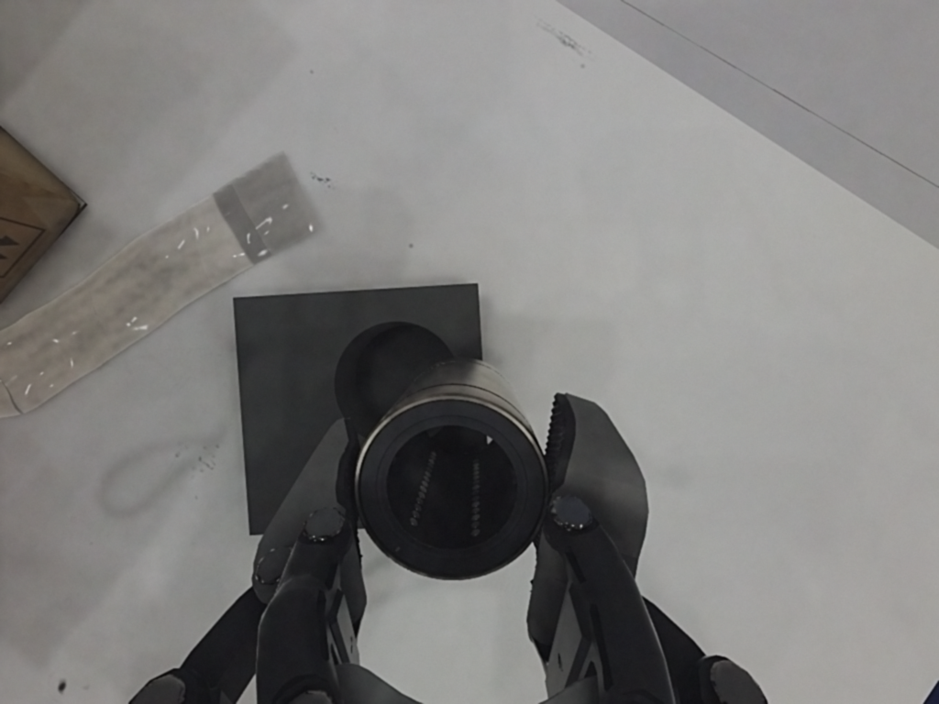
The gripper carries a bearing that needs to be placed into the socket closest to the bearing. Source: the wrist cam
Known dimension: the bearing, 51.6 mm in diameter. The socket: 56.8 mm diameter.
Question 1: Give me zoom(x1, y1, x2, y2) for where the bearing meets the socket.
zoom(320, 230, 700, 610)
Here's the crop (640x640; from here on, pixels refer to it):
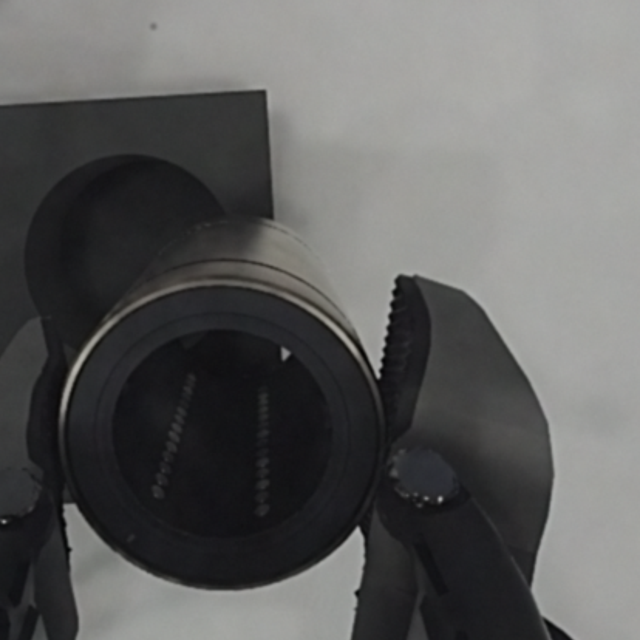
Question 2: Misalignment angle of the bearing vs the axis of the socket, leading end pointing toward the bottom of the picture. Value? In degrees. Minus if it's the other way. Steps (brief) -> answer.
Leading end at (239, 311)
50 mm back along its center line: (228, 388)
If it were straight, that would be at (234, 361)
The difference has a component of 26.9 px toward the bottom of the picture
At about 5.38 px/mm, that's 26.9 / 5.38 = 5.0 mm
Its rear end leans asin(5.0 / 50) = 6° that way, so its leading end points toward the top of the picture
So: -6
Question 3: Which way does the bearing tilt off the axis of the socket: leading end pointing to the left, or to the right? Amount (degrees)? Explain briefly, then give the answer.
Leading end at (239, 311)
50 mm back along its center line: (228, 388)
If it were straight, that would be at (234, 361)
The difference has a component of 5.9 px to the left
At about 5.41 px/mm, that's 5.9 / 5.41 = 1.1 mm
Its rear end leans asin(1.1 / 50) = 1° that way, so its leading end points to the right
So: 1 deg right
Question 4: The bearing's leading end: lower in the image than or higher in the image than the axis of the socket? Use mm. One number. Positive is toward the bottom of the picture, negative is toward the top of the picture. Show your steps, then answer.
Leading end at (239, 311), socket at (130, 260)
Gap along the axis ≈ 3.5 mm
Pushed straight in, it lands at (239, 309)
Its miss has a component of 49.1 px toward the bottom of the picture
Scale that way ≈ 3.72 px/mm
Offset = 49.1 / 3.72 = 13.2 mm
So: 13.2
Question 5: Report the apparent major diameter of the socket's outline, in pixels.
212
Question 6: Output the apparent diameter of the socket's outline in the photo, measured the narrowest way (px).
210
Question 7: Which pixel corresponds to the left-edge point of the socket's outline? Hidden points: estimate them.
(24, 260)
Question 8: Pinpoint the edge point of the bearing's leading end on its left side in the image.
(141, 311)
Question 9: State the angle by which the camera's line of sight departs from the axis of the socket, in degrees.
12
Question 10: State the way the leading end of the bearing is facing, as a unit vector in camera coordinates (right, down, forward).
[0.02, -0.12, 0.99]
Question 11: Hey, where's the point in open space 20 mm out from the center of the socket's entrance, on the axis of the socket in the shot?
(114, 269)
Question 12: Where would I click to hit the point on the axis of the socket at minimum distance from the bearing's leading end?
(127, 261)
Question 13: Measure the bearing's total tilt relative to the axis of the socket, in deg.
6
